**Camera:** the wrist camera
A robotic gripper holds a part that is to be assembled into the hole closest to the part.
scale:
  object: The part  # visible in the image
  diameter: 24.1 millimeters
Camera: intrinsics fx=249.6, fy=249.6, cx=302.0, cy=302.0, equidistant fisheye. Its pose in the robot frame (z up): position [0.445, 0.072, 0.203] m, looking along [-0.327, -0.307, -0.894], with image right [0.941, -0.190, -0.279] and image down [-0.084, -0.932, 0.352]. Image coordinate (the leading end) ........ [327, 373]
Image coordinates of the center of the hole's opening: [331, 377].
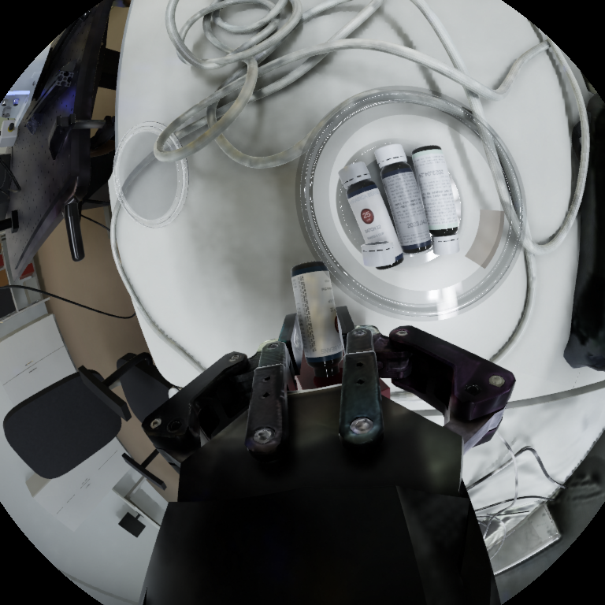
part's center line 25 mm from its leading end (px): [320, 335]
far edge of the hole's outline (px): [330, 367]
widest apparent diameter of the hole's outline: 38 px
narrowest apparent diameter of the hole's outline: 22 px
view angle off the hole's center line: 54°
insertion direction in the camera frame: [0.19, 0.93, 0.31]
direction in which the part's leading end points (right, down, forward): [0.17, 0.98, -0.03]
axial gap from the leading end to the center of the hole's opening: 4.7 mm
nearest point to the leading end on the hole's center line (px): [331, 372]
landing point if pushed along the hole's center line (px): [328, 378]
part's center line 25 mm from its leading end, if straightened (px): [321, 339]
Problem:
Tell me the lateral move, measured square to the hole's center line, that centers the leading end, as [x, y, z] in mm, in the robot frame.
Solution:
[2.3, 0.0, -1.2]
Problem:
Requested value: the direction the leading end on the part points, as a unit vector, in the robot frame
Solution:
[0.09, -0.94, 0.32]
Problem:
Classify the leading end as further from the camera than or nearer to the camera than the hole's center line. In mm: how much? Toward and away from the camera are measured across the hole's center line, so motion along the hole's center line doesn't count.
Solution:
0.5 mm nearer
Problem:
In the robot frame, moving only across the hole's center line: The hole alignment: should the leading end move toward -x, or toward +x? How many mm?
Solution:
2.3 mm +x
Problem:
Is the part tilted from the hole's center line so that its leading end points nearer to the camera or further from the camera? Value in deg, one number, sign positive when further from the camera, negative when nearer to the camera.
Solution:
-20
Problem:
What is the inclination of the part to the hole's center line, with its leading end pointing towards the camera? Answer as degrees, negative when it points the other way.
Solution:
20
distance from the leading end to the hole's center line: 2.6 mm
